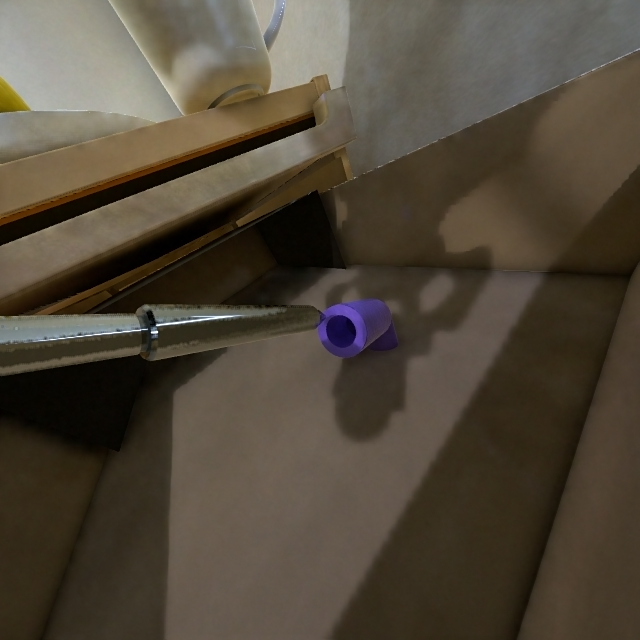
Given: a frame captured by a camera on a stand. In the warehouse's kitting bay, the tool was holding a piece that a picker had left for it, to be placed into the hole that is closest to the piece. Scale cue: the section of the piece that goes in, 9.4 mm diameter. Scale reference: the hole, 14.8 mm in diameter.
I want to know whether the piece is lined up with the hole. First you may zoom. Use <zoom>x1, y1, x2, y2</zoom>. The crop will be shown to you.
<zoom>280, 250, 390, 360</zoom>
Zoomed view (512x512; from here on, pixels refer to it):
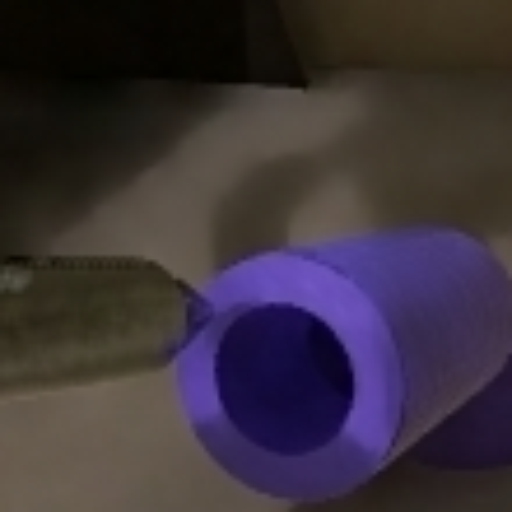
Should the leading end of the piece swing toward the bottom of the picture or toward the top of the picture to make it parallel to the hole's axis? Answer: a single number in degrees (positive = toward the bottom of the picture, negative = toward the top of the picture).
-4.8
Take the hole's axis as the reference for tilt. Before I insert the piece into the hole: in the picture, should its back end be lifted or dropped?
Dropped
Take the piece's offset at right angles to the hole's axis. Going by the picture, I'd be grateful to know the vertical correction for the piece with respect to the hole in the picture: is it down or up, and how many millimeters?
Down, 8.2 mm
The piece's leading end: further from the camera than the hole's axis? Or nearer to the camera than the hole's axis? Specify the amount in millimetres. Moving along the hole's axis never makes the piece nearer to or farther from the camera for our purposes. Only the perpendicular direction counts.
further, 0.6 mm
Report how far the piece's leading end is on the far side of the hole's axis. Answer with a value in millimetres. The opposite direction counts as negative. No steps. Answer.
0.6
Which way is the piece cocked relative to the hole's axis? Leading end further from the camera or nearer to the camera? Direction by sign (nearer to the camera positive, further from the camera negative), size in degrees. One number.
-1.6
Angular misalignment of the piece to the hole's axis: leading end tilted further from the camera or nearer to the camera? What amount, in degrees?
further, 1.6°
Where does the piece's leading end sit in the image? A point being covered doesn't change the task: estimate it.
(212, 310)
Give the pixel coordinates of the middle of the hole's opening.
(281, 379)
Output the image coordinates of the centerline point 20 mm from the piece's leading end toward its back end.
(67, 323)
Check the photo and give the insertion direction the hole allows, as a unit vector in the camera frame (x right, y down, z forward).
[0.54, -0.15, 0.83]
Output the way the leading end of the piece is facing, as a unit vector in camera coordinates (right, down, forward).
[0.54, -0.06, 0.84]
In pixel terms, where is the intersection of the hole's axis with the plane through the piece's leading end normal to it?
(248, 394)
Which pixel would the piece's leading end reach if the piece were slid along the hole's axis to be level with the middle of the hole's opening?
(247, 301)
